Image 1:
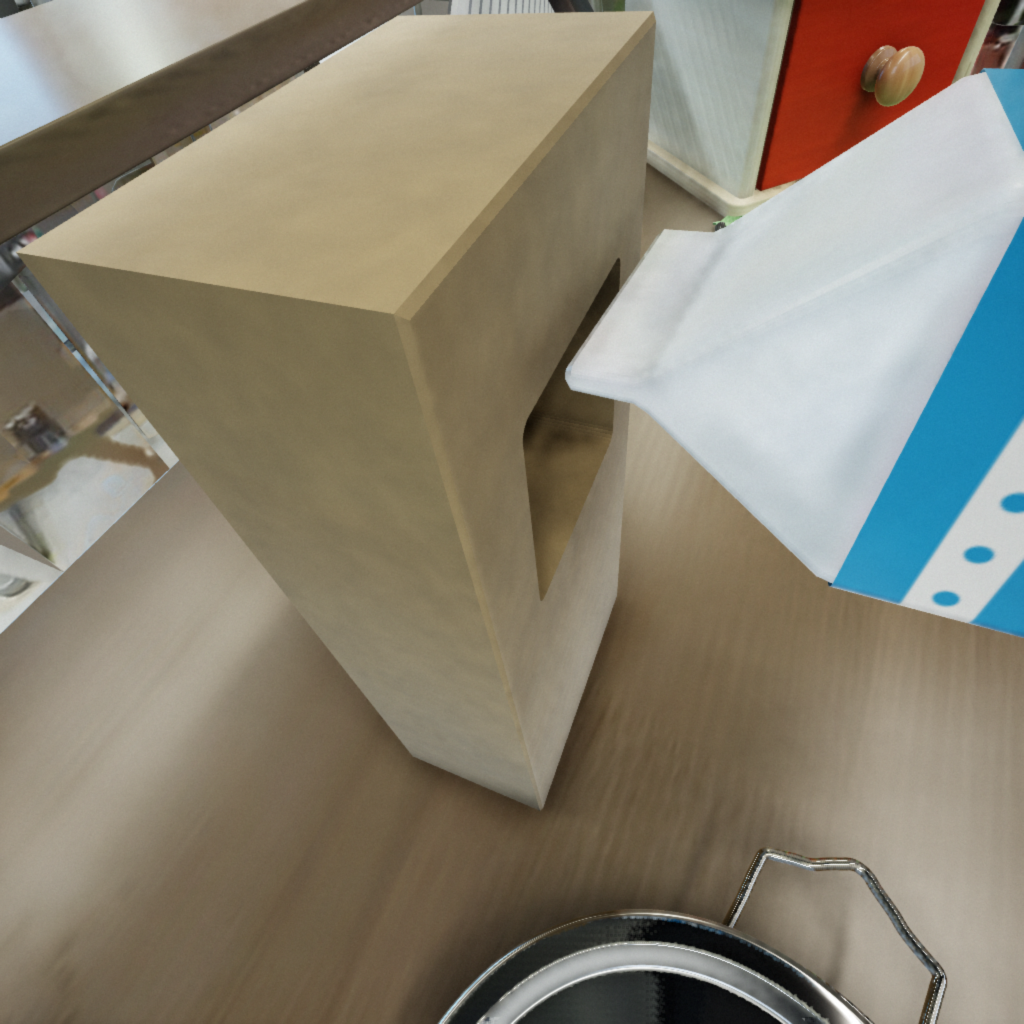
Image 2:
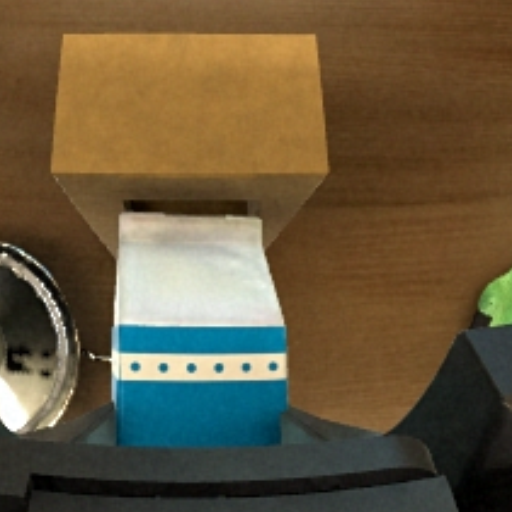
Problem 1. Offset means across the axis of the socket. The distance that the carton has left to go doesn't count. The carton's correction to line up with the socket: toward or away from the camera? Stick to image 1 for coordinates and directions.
Away

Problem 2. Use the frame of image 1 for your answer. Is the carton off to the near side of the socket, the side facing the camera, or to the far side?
near

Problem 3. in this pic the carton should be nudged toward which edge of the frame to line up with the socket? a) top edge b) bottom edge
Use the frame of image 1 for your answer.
b

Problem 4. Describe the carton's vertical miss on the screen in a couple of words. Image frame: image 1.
Too far up

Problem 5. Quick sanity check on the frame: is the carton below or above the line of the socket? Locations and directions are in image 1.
Above
